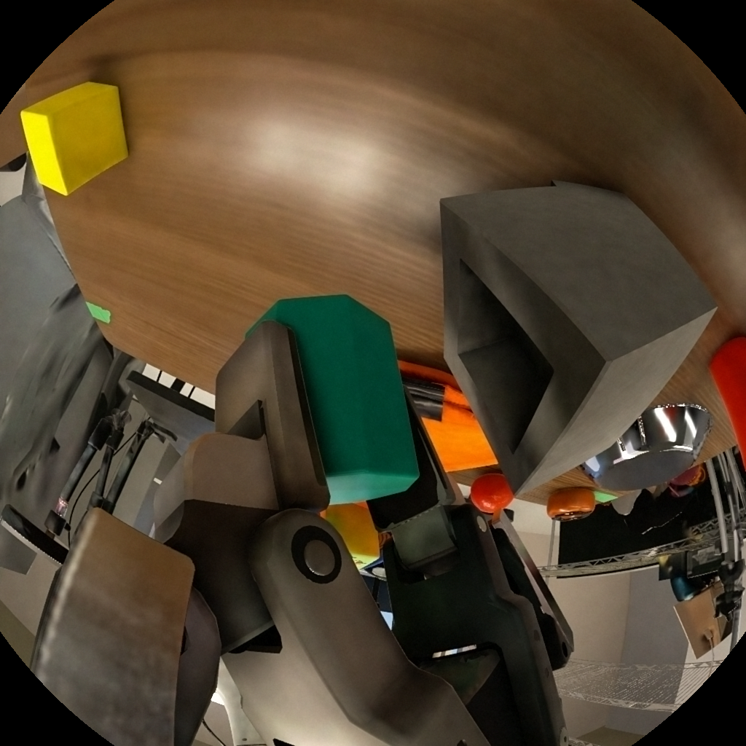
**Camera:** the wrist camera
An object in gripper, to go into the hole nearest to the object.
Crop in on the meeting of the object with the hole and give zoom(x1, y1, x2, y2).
zoom(190, 190, 650, 650)
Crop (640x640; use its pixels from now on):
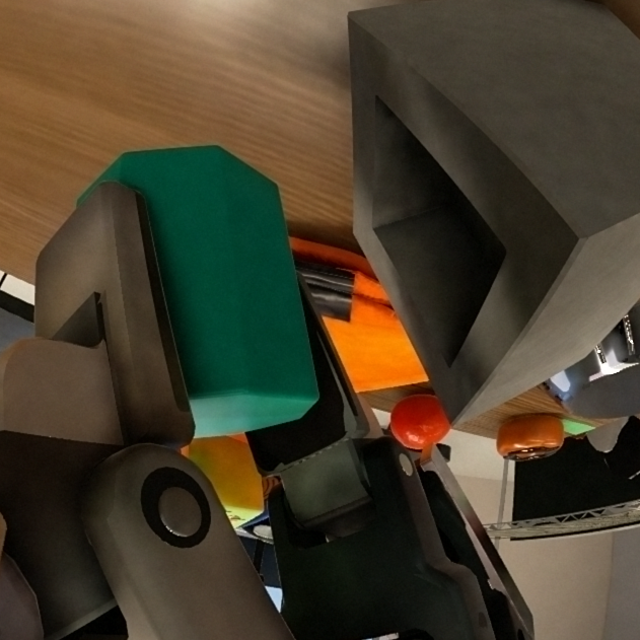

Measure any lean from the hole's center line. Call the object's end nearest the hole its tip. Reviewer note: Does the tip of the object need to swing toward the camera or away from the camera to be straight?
The tip needs to swing 6° toward the camera.

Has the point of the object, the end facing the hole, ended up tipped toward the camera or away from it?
Away from it

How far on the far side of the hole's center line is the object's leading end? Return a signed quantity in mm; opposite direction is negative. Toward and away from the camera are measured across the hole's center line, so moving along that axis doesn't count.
0

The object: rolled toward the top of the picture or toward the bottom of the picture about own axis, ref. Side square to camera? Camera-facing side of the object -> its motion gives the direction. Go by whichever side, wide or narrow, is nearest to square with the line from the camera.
Up

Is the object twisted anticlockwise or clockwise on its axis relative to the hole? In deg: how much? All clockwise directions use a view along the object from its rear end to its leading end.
10° clockwise

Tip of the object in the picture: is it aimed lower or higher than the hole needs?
lower

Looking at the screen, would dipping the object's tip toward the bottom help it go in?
No

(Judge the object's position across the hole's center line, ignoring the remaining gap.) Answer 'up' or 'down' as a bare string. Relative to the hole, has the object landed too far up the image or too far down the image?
down

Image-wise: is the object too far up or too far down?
Too far down
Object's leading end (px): (291, 298)
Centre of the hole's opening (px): (419, 235)
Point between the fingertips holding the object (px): (176, 263)
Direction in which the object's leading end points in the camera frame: [0.99, -0.08, 0.12]
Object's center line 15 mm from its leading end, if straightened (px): (209, 324)
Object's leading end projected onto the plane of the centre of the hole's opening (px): (425, 253)
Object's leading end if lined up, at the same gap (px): (284, 279)
